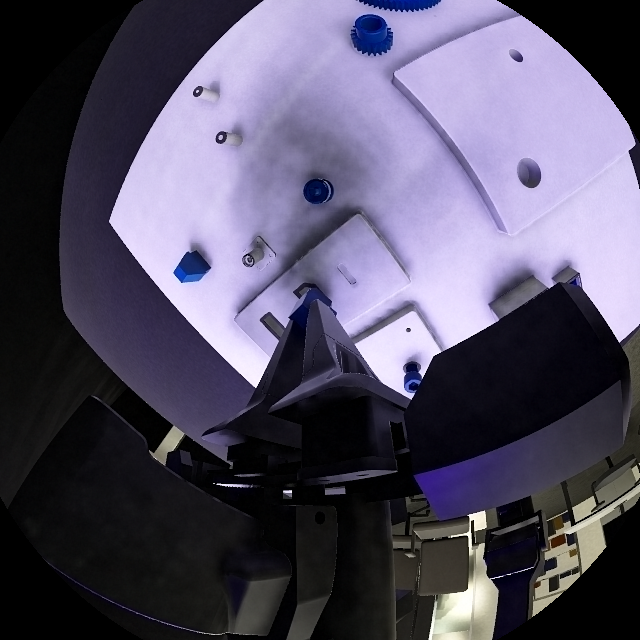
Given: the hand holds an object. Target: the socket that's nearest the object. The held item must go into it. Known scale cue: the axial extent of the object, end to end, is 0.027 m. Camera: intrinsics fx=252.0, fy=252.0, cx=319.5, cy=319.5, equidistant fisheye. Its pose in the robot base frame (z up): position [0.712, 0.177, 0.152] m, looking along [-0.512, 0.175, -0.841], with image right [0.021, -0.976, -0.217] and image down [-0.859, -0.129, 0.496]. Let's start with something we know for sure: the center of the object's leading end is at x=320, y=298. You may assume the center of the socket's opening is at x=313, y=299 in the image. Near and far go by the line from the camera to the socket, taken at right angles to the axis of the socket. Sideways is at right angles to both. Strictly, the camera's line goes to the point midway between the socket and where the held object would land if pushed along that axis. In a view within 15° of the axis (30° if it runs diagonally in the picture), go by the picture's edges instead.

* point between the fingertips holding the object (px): x=310, y=313
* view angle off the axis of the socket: 29°
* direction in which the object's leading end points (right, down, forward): [0.19, -0.56, 0.81]
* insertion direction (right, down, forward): [0.22, -0.50, 0.84]
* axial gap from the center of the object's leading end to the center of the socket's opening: 2.9 mm
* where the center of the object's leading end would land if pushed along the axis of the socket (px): x=321, y=296
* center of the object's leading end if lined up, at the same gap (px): x=312, y=301
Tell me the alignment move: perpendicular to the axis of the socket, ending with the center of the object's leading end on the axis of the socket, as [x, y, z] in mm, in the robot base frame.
[-2.5, 5.0, 0.0]
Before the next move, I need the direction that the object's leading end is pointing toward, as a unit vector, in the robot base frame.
[0.07, 0.03, -1.00]
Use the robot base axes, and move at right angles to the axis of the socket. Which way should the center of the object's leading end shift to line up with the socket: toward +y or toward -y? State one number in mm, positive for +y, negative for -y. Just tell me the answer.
5.0
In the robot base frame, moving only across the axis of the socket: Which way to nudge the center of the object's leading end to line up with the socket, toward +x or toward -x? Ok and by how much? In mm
2.5 mm -x
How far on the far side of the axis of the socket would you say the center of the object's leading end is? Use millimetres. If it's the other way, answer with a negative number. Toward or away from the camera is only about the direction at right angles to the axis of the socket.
-4.3
